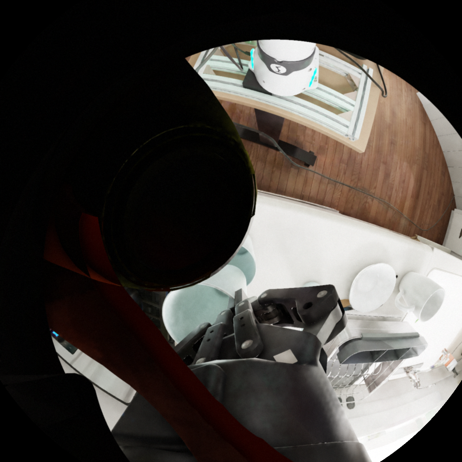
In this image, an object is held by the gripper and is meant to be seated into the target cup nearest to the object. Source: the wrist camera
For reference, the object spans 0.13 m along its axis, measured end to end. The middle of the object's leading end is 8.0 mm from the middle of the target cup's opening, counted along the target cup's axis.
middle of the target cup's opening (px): (228, 267)
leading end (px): (228, 281)
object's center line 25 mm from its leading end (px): (225, 286)
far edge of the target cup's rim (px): (220, 288)
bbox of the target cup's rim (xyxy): [202, 242, 255, 290]
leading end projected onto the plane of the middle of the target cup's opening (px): (229, 278)
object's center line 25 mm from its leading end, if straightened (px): (225, 289)

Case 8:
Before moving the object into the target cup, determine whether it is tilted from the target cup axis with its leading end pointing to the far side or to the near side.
far side

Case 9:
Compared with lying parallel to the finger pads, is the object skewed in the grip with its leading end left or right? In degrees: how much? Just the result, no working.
8 degrees right

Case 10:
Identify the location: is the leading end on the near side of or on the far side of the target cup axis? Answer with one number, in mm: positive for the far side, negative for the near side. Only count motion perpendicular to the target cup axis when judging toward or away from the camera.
18
